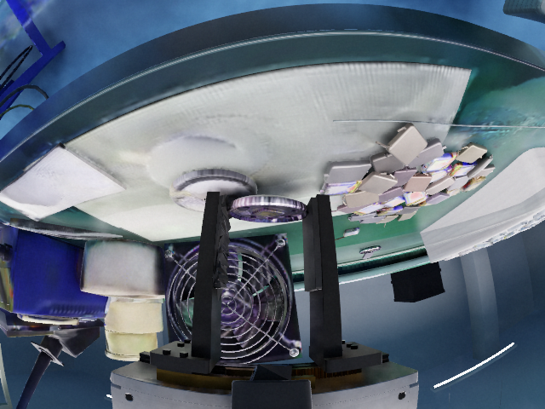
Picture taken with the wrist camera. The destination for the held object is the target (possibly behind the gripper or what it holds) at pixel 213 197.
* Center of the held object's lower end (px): x=267, y=203
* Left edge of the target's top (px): x=171, y=200
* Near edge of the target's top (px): x=206, y=175
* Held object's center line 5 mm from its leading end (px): x=267, y=212
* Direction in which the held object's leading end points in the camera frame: [0.02, -0.96, 0.26]
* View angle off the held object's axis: 75°
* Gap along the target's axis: 0.76 cm
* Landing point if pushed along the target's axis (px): x=266, y=191
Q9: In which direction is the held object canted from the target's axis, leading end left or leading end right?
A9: Right
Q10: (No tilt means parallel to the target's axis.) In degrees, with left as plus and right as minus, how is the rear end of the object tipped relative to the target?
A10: +7°
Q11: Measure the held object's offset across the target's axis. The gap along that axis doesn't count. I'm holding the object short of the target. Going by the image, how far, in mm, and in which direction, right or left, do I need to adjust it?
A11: 30.0 mm, left
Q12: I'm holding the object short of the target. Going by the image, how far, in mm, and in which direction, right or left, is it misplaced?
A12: 30.0 mm, right
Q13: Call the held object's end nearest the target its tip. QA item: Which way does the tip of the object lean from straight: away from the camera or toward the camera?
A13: The tip leans 8° toward the camera.
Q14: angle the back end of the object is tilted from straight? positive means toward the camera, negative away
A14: -8°
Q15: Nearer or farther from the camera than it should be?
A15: nearer
